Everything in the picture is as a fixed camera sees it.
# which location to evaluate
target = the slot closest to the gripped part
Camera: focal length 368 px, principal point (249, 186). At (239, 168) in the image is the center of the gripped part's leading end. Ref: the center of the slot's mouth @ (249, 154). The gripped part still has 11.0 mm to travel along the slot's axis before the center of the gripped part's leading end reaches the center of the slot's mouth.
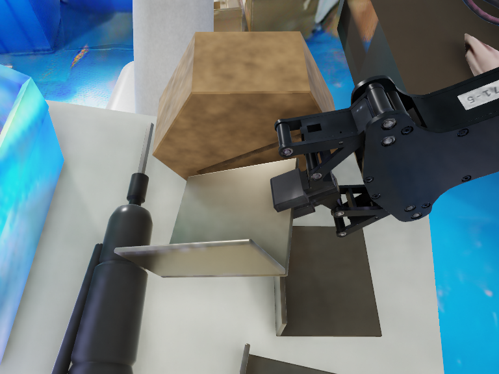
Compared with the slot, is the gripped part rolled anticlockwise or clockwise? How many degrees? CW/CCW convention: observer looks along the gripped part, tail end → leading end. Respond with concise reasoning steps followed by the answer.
Across its leading end, its midline runs from (189, 177) to (297, 158)
Matched to the slot, that would run from (190, 177) to (296, 157)
So it's rolled about 1° clockwise
Answer: clockwise, 1 degree
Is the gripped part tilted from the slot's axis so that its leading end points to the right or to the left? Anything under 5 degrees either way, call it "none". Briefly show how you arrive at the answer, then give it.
Leading end at (239, 168)
50 mm back along its center line: (224, 242)
If it were straight, that would be at (241, 242)
The difference has a component of 16.5 px to the left
At about 1.79 px/mm, that's 16.5 / 1.79 = 9.2 mm
Its tail end leans asin(9.2 / 50) = 11° that way, so its leading end points to the right
Answer: right
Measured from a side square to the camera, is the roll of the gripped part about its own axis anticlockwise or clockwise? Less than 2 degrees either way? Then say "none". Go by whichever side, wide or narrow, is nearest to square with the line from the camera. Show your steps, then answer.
Across its leading end, its midline runs from (189, 177) to (297, 158)
Square to the camera, that would run from (178, 156) to (299, 180)
So it's rolled about 36° anticlockwise
Answer: anticlockwise
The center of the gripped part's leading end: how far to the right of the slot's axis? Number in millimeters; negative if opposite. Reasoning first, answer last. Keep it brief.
Leading end at (239, 168), slot at (249, 154)
Gap along the axis ≈ 11.0 mm
Pushed straight in, it lands at (239, 154)
Its miss has a component of 10.2 px to the left
Scale that way ≈ 1.55 px/mm
Offset = 10.2 / 1.55 = 6.6 mm
Answer: -6.6
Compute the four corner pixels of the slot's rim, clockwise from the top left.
(195, 171), (307, 130), (309, 135), (199, 174)
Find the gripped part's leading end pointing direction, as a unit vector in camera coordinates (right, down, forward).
[0.15, -0.85, 0.50]
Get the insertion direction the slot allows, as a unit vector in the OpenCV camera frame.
[-0.04, -0.85, 0.53]
